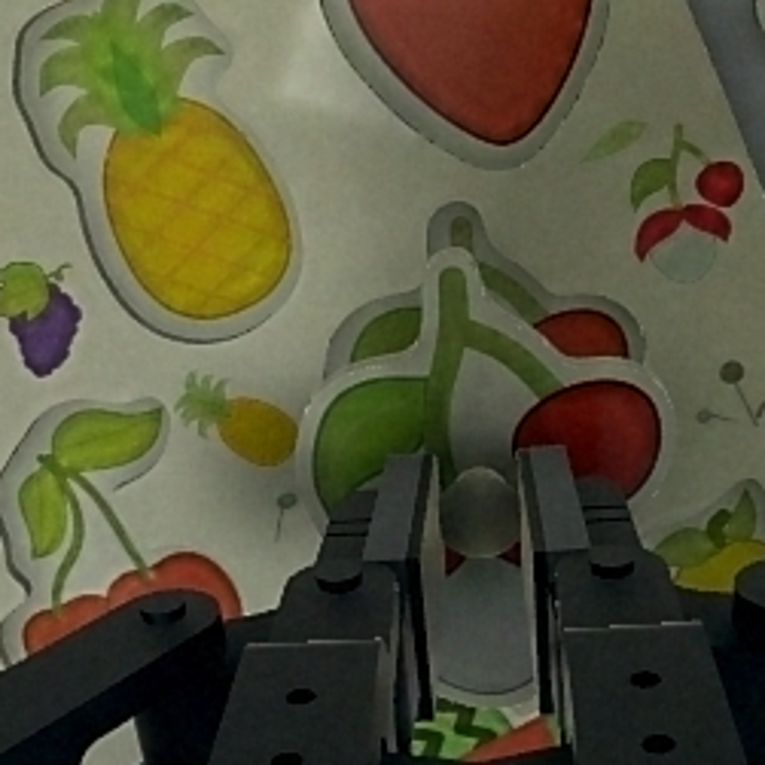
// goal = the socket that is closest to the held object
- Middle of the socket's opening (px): (473, 425)
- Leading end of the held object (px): (470, 498)
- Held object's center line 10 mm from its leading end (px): (470, 531)
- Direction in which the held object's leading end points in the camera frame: [-0.02, -0.40, 0.92]
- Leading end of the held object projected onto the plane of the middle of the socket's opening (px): (472, 429)
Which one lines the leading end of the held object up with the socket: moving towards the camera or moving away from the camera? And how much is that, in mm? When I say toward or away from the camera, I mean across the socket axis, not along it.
0.7 mm towards
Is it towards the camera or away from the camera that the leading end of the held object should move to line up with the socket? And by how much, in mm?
0.7 mm towards
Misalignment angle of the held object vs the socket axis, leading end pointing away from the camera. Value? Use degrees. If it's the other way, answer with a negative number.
-7
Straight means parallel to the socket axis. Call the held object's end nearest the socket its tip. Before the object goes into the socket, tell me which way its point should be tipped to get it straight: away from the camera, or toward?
Away
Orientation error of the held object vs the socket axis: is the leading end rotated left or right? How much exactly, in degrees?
0°
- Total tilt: 7°
